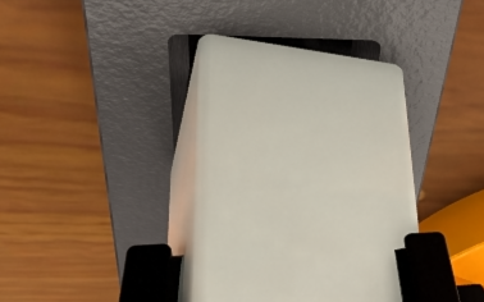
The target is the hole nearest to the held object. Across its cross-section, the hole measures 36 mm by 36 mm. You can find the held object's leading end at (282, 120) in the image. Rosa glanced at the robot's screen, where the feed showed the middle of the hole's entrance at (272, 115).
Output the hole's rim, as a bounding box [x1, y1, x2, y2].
[167, 33, 382, 182]

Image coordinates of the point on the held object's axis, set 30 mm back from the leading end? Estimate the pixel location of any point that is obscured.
(286, 258)

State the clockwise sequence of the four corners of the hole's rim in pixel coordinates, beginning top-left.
(167, 33), (382, 40), (360, 182), (175, 181)

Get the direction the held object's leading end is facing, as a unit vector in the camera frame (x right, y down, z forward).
[-0.10, -0.63, 0.77]

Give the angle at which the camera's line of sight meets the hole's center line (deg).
43°

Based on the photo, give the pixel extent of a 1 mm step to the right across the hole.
5.5

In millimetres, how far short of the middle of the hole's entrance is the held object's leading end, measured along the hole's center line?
1.4 mm

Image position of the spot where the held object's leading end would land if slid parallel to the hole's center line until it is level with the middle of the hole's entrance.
(282, 114)

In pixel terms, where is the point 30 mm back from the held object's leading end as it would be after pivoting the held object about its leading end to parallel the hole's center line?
(284, 257)

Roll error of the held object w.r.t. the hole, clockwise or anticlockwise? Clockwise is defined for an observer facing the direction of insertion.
Clockwise

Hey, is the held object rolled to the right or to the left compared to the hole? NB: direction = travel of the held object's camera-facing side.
Right

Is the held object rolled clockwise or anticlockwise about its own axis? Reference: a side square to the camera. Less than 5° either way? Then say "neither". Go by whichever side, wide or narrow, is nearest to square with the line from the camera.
Clockwise

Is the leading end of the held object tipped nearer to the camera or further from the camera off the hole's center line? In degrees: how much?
Nearer, 1°
